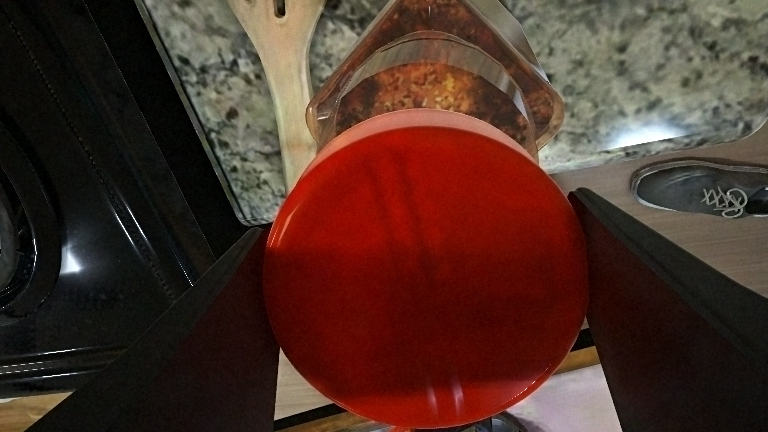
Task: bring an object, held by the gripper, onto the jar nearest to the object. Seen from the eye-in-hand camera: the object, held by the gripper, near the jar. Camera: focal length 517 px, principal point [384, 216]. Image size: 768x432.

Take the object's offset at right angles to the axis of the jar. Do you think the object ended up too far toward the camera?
No

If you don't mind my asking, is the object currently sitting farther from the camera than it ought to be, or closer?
farther

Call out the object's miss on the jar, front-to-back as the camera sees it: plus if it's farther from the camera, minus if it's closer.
+7.6 mm

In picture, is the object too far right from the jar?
Yes

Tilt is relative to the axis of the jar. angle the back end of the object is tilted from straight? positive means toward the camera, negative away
+14.2°

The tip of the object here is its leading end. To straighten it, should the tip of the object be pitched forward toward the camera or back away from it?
The tip should be pitched forward toward the camera.

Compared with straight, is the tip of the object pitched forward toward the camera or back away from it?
The tip is pitched back away from the camera.

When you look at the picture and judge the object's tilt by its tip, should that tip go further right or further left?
The tip should go further right.
